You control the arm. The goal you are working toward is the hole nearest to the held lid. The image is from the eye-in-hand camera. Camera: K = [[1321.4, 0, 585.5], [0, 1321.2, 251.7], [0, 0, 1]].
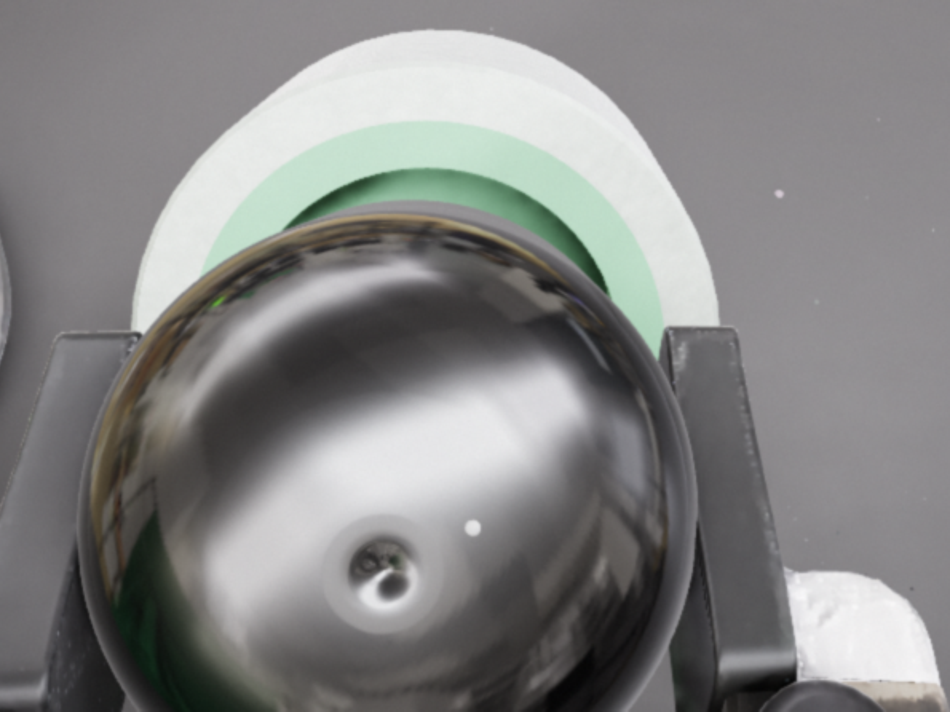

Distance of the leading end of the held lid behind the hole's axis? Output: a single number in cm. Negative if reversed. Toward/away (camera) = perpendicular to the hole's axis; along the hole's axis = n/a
-0.77

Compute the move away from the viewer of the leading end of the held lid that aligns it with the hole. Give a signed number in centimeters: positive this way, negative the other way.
0.77

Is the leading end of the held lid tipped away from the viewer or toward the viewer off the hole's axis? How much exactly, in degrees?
12° away
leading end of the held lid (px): (412,437)
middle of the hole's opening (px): (429,355)
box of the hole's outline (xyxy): [236, 167, 619, 529]
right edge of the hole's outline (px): (616,384)
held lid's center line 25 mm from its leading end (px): (402,486)
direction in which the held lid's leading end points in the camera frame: [-0.09, -0.05, 0.99]
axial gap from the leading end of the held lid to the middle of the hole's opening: 5.01 cm
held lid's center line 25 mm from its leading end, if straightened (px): (395,540)
